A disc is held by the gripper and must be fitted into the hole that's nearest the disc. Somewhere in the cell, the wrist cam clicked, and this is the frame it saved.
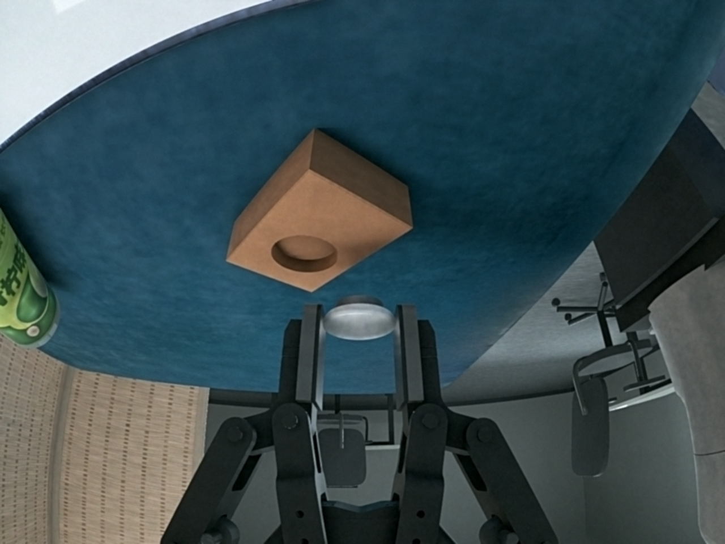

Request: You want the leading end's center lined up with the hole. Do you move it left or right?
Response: Left

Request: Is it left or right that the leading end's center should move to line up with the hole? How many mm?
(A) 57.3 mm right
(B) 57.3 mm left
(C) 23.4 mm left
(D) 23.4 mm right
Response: C

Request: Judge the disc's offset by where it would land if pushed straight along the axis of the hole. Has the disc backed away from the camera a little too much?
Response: No

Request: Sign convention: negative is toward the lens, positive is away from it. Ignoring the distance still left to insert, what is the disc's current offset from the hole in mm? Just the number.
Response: -3.7

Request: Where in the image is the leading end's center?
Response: (359, 306)

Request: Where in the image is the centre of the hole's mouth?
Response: (304, 255)

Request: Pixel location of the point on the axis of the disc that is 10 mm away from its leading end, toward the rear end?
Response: (359, 329)

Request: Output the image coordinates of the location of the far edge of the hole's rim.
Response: (305, 272)

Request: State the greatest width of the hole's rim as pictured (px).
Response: 67

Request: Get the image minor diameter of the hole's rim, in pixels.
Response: 37

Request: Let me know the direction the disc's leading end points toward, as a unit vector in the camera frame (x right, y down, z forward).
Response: [-0.01, -0.86, 0.51]

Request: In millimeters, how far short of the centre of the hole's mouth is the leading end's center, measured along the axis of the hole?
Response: 25.2 mm

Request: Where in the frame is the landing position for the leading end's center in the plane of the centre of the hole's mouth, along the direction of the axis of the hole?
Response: (358, 252)

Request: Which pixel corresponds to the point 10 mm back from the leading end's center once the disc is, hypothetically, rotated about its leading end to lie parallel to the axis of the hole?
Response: (359, 329)

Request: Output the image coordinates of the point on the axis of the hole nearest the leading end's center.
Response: (300, 308)
